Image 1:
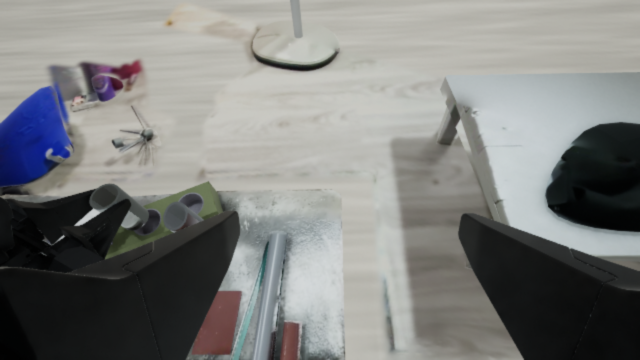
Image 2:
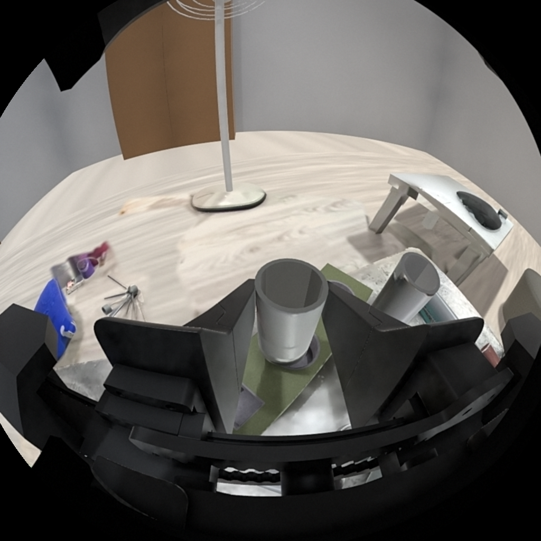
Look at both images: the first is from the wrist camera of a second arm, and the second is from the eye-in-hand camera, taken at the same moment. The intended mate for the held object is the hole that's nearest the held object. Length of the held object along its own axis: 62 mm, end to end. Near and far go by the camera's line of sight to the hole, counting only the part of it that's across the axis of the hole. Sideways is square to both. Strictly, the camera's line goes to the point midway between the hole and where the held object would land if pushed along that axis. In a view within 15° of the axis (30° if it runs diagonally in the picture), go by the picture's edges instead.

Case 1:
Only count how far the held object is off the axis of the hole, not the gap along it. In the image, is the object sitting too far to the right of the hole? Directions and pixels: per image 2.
No

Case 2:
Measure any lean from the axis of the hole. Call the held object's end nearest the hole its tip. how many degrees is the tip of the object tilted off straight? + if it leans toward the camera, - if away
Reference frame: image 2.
+2°

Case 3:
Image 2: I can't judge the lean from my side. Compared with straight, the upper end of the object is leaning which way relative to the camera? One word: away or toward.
away

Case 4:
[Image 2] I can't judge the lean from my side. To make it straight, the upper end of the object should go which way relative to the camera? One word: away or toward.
toward

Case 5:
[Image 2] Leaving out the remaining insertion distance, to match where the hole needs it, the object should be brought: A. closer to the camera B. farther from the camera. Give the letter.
B
